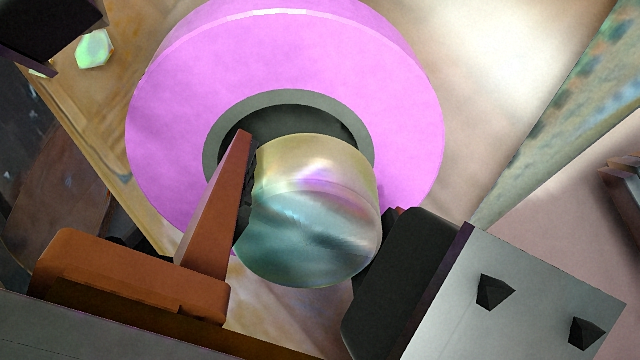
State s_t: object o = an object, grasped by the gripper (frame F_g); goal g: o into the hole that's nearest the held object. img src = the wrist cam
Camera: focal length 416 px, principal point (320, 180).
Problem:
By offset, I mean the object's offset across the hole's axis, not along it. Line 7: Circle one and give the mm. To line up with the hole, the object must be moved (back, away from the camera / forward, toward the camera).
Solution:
Forward, toward the camera, 4.5 mm
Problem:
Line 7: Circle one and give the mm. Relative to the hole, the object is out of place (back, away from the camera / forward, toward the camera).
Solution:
Back, away from the camera, 4.5 mm
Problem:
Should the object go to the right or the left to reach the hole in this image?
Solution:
The left
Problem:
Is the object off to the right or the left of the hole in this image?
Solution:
The right
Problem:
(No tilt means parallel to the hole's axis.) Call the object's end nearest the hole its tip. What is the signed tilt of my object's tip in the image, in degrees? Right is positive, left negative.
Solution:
4°
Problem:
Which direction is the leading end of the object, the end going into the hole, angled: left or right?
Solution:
right
